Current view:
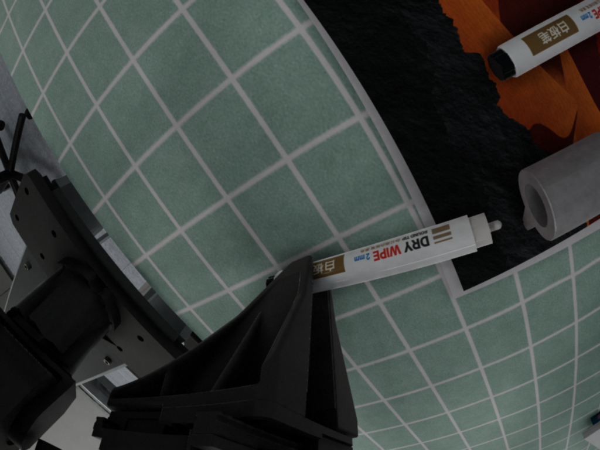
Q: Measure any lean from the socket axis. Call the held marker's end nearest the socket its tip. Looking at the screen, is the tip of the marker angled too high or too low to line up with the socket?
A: Too low
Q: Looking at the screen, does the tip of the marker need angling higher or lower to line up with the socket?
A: Higher
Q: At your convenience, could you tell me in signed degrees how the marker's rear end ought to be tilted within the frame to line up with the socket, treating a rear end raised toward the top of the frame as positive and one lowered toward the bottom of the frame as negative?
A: -7°
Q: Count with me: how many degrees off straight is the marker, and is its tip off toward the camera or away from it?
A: 6 degrees, toward the camera.
